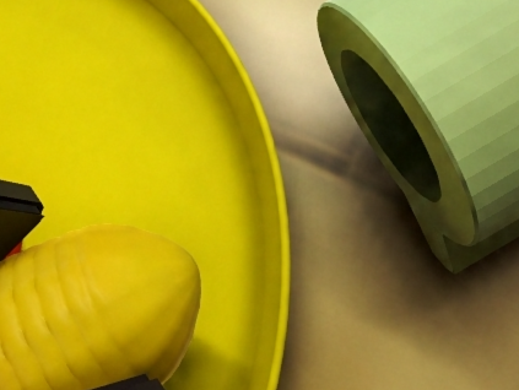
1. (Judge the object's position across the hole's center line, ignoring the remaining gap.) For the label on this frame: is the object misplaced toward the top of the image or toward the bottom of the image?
Bottom
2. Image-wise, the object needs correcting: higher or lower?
Higher
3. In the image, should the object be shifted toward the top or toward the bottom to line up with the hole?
Toward the top
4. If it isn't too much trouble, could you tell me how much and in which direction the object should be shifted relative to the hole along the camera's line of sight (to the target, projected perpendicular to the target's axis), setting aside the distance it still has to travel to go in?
7.2 mm away from the camera
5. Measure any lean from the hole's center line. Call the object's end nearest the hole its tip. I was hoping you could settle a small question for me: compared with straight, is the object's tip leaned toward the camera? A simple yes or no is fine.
No
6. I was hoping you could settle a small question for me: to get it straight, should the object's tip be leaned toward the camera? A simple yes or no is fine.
Yes
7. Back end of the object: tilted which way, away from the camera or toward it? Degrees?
Toward the camera, 3°
